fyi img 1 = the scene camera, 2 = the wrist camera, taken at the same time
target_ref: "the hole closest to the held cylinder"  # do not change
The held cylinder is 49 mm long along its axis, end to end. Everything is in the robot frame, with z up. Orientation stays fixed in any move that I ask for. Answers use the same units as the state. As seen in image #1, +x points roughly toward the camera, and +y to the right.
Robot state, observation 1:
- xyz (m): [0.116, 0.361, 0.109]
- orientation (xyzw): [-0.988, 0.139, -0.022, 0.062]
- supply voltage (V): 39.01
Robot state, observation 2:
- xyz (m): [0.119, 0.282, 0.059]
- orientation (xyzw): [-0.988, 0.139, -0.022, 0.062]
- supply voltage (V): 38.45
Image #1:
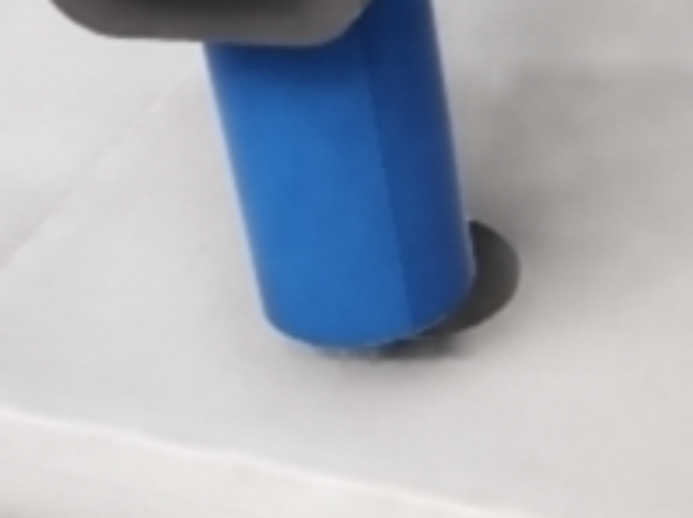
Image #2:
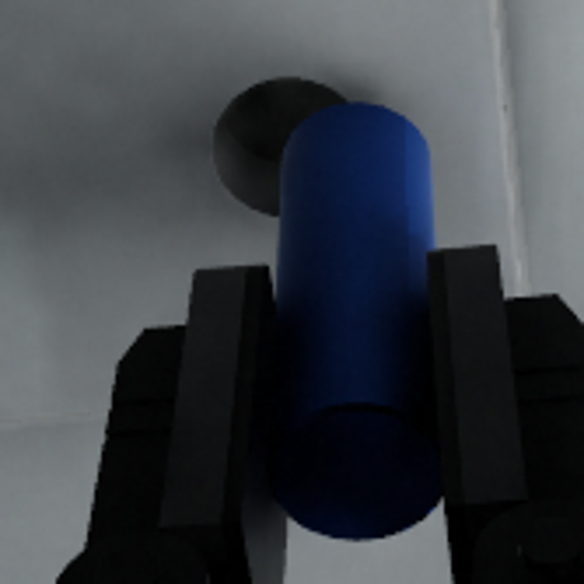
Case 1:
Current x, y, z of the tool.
[0.119, 0.282, 0.059]
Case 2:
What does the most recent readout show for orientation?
[-0.988, 0.139, -0.022, 0.062]
